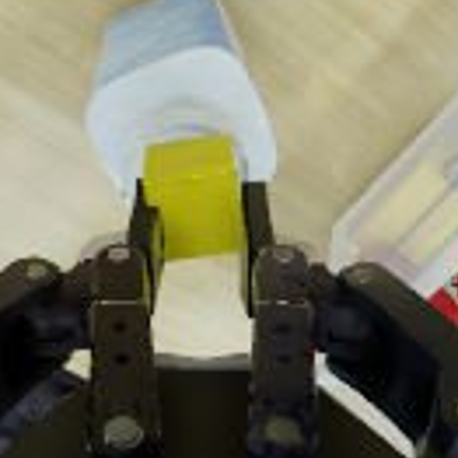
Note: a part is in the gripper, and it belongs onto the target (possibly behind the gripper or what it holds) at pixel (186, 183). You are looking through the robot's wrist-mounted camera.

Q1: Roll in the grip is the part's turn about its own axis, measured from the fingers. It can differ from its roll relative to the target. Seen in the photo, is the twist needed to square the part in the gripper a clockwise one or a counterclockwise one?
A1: It's a clockwise twist.
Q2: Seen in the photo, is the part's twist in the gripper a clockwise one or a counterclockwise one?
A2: It's a counterclockwise twist.
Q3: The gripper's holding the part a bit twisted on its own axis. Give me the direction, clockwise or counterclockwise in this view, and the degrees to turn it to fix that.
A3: Clockwise, 8°
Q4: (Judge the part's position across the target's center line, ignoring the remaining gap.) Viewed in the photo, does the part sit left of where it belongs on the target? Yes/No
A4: No
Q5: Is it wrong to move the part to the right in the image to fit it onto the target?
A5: Yes
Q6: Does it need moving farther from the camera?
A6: Yes.
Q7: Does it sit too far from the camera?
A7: No.
